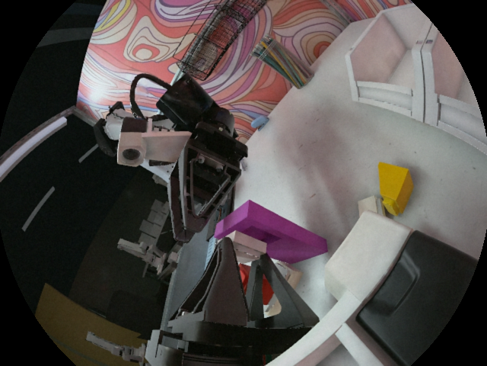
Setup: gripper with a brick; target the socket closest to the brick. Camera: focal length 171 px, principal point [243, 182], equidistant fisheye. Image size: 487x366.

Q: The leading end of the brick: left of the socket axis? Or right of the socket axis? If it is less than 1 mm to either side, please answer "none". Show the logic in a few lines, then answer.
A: Leading end at [241, 242], socket at [255, 238]
Gap along the axis ≈ 4.7 mm
Pushed straight in, it lands at [242, 237]
Its miss has a component of 13.5 px left
Scale that way ≈ 1.12 px/mm
Offset = 13.5 / 1.12 = 12.1 mm
=> Left
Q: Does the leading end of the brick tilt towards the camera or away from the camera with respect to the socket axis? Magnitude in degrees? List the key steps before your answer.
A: If it were straight, the brick would be seen about 66° from end-on
It's seen about 66° from end-on
Its back end leans 66 - 66 = 0°
=> 0°
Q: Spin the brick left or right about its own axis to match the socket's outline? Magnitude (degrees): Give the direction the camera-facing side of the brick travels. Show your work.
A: Across its leading end, its midline runs from [225, 235] to [255, 247]
Matched to the socket, that would run from [226, 235] to [255, 247]
So it's rolled about 1° left
=> 1° right
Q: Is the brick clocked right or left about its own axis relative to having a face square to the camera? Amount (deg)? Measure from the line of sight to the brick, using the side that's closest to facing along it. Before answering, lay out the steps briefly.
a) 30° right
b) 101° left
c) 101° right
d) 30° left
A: Across its leading end, its midline runs from [225, 235] to [255, 247]
Square to the camera, that would run from [223, 239] to [259, 244]
So it's rolled about 30° right
=> a
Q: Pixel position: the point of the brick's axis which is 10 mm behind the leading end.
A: [239, 252]
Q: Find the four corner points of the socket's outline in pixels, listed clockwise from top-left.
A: [230, 237], [252, 225], [282, 238], [258, 248]
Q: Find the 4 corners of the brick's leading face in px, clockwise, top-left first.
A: [217, 240], [235, 230], [266, 243], [246, 251]
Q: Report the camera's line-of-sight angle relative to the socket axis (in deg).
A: 65
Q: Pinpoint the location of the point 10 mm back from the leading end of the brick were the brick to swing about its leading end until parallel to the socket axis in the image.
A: [240, 252]
